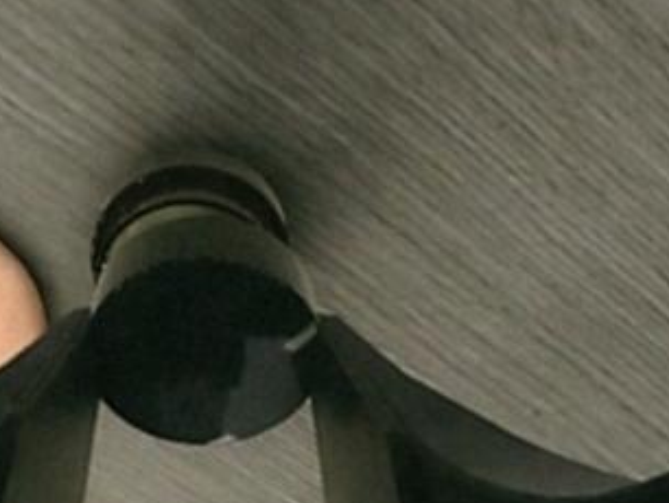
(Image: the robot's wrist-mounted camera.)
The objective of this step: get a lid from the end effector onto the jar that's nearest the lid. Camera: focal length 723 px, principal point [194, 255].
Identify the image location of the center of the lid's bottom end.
[203, 311]

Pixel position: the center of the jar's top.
[188, 288]

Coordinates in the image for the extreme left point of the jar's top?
[93, 283]

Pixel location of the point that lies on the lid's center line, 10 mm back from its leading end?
[203, 341]

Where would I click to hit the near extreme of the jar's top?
[193, 198]

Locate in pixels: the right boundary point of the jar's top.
[284, 294]

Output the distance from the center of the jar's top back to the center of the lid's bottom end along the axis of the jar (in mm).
5 mm

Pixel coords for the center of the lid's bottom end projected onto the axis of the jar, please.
[188, 298]

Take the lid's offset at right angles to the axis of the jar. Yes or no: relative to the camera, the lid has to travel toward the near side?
Yes

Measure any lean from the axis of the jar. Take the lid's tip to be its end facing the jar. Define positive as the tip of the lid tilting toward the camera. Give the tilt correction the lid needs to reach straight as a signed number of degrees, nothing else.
-7.4

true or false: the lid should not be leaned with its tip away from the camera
false

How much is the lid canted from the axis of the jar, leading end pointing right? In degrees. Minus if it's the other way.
-1.0

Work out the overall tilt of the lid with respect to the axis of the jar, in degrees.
7.5°
